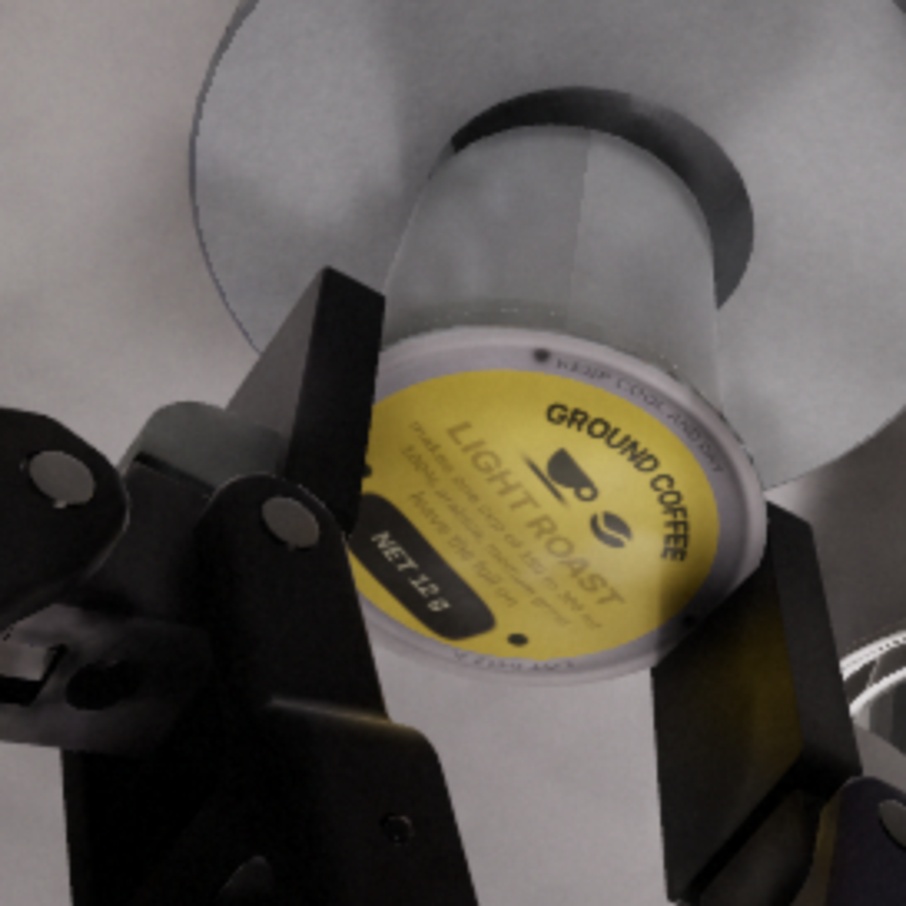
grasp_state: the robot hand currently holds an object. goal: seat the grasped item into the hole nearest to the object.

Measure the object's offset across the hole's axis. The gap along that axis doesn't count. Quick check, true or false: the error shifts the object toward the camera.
False
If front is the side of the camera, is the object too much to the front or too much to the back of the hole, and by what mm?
Too much to the back, 3.0 mm.
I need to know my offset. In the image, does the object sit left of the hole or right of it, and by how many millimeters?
Left of it, 2.8 mm
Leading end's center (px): [561, 244]
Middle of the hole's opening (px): [587, 226]
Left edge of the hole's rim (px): [422, 200]
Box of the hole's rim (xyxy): [422, 87, 754, 353]
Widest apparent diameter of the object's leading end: 303 px
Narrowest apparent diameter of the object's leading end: 238 px
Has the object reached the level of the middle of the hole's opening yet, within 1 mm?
Yes
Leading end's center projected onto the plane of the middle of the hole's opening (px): [561, 242]
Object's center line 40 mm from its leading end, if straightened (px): [520, 485]
